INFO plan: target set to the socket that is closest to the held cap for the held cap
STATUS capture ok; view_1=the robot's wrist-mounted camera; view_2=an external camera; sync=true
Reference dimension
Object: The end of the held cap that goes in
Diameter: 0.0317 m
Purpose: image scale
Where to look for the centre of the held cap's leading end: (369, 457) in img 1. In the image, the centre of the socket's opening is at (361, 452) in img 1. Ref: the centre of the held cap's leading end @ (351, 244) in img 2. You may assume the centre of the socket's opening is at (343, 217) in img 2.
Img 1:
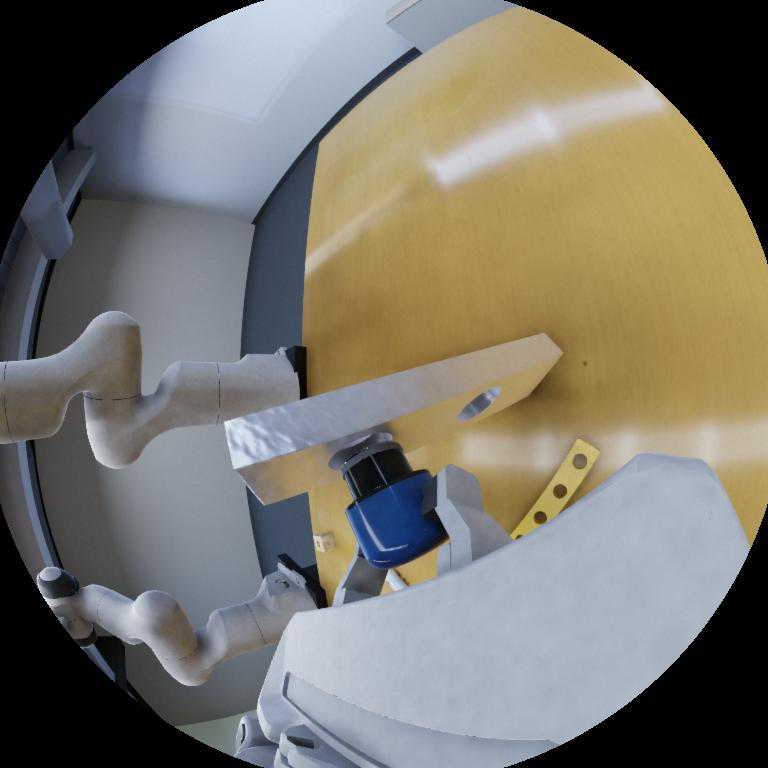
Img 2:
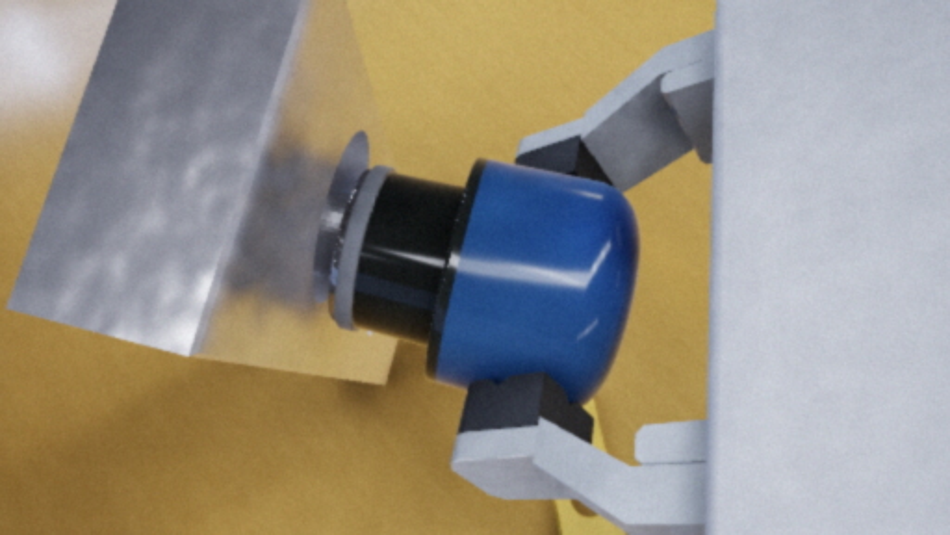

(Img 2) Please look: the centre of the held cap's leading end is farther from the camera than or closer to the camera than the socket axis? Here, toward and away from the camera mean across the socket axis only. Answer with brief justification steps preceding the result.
Img 2: leading end at (351, 244), socket at (343, 217)
Img 1: leading end at (369, 457), socket at (361, 452)
Let g be the gap along the axis, d the offset away from img 2's camera, and s the offset downward in img 2
s ≈ 4.5 mm
In img 2 it looks 2.8 mm out along the axis: 0.98 g + 0.21 d = 2.8
In img 1 it looks 2.7 mm across the axis (right is positive): 0.99 d - 0.11 s = 2.7
Solving: g = 2.2 mm, d = 3.2 mm
So: farther
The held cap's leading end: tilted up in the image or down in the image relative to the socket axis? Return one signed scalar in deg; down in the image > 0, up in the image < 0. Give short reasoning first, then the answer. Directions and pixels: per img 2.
Leading end at (351, 244)
50 mm back along its center line: (611, 305)
If it were straight, that would be at (609, 310)
The difference has a component of 4.9 px up in the image
At about 5.36 px/mm, that's 4.9 / 5.36 = 0.9 mm
Its back end leans asin(0.9 / 50) = 1° that way, so its leading end points down in the image
So: 1
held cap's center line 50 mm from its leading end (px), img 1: (419, 551)
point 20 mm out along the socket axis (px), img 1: (380, 490)
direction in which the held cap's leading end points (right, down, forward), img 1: [-0.44, -0.73, 0.52]
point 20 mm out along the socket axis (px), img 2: (447, 244)
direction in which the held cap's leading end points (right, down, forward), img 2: [-0.97, -0.23, 0.04]
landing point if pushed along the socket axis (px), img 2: (340, 241)
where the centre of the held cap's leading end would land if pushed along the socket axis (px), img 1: (367, 453)
